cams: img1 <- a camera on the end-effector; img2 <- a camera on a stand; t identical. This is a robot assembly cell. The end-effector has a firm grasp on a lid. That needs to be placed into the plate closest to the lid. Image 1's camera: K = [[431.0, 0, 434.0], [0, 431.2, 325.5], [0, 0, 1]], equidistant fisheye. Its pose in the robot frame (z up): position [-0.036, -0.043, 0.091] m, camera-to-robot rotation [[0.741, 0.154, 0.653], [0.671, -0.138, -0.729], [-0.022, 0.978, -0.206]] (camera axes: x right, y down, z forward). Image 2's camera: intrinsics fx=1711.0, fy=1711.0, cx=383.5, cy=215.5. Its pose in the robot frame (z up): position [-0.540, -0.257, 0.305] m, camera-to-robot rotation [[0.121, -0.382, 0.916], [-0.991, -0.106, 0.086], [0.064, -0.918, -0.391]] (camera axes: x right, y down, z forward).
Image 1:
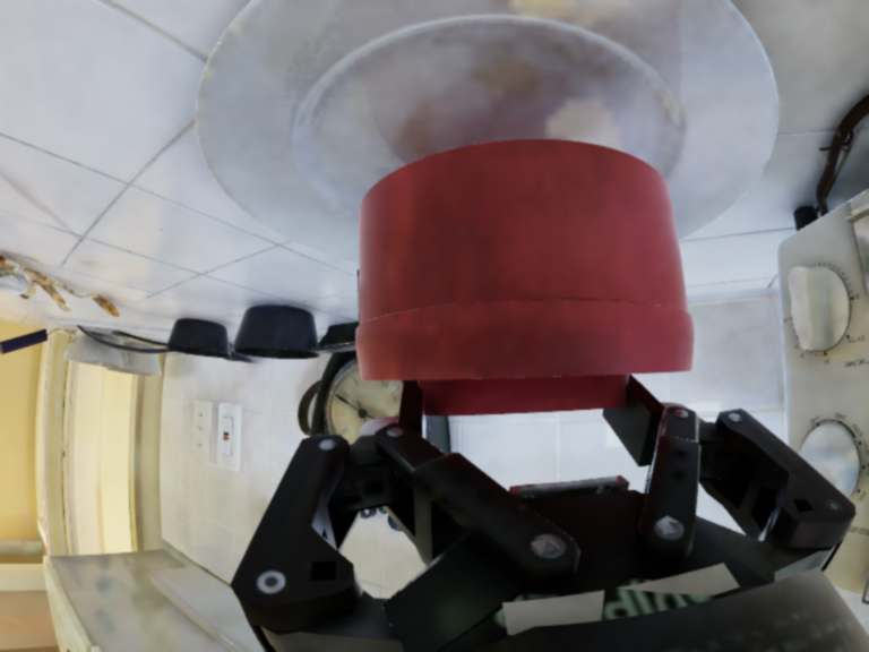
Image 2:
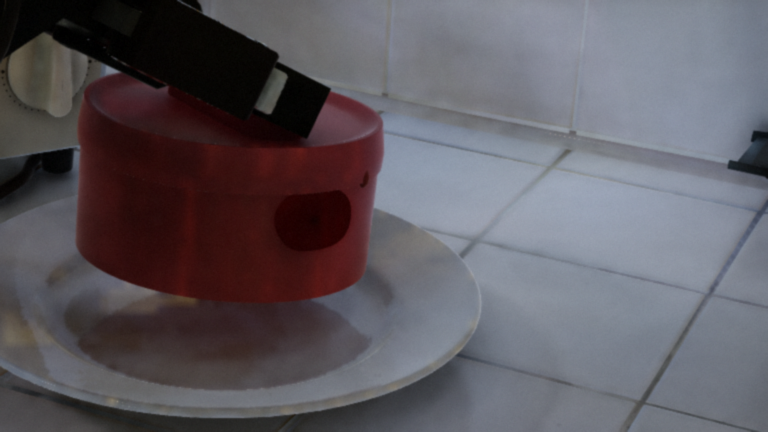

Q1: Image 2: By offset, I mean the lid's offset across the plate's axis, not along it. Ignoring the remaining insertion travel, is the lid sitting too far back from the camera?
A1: Yes.

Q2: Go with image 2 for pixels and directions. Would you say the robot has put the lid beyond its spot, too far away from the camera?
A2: Yes

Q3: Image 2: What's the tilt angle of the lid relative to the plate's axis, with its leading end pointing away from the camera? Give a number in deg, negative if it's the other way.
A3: -5

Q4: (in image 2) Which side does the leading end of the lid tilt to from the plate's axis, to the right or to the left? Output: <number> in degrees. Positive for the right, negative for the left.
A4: -3

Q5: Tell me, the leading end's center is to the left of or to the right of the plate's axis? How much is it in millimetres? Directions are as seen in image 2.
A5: Right, 2 mm

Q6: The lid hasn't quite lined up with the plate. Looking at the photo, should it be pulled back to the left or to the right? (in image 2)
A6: It should be pulled back to the left.
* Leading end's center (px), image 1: x=514, y=216
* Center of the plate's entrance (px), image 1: x=489, y=187
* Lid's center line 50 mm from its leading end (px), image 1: x=522, y=346
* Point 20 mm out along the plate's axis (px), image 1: x=491, y=235
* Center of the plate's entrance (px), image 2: x=216, y=280
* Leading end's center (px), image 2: x=222, y=250
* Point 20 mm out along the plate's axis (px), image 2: x=217, y=235
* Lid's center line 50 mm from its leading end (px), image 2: x=233, y=132
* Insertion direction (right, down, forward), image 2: [-0.06, 0.92, 0.39]
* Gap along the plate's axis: 7 mm
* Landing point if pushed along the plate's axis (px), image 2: x=222, y=266
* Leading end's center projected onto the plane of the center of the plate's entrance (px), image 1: x=513, y=199
